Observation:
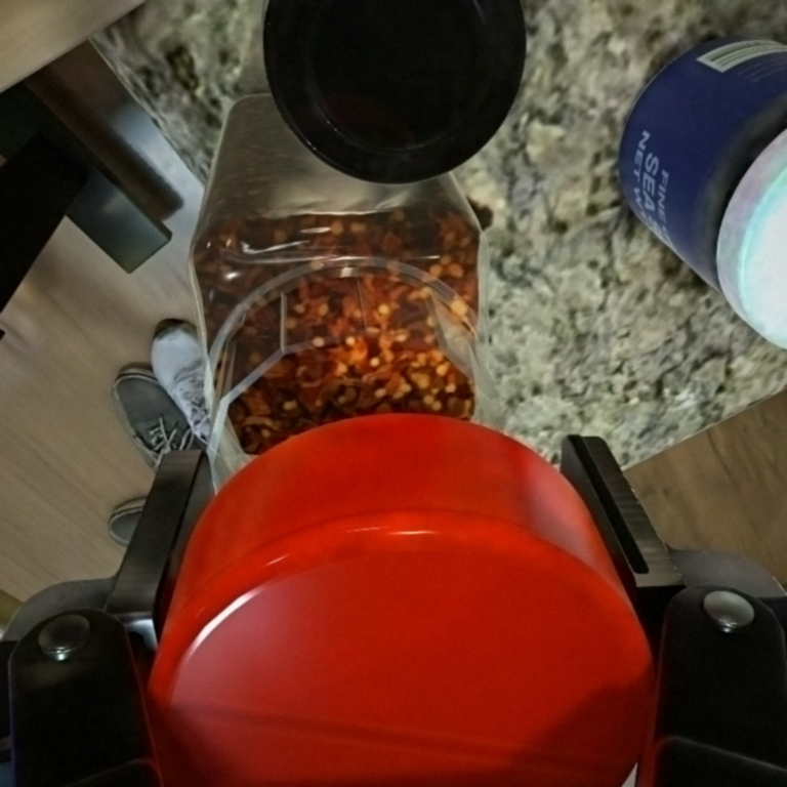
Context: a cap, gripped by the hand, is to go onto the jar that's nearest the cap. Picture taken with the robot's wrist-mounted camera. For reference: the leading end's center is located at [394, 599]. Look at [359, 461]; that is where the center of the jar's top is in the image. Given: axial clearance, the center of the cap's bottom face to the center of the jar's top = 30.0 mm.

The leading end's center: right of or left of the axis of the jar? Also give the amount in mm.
Right, 2.3 mm
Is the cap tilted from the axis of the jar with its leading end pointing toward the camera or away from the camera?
Away
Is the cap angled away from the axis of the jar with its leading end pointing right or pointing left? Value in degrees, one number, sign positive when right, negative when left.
3
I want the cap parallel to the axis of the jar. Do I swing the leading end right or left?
Left
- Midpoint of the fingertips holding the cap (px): [390, 477]
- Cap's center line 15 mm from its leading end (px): [400, 686]
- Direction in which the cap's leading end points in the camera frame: [-0.05, -0.44, 0.90]
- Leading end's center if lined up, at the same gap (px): [377, 601]
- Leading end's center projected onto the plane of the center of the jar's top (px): [373, 459]
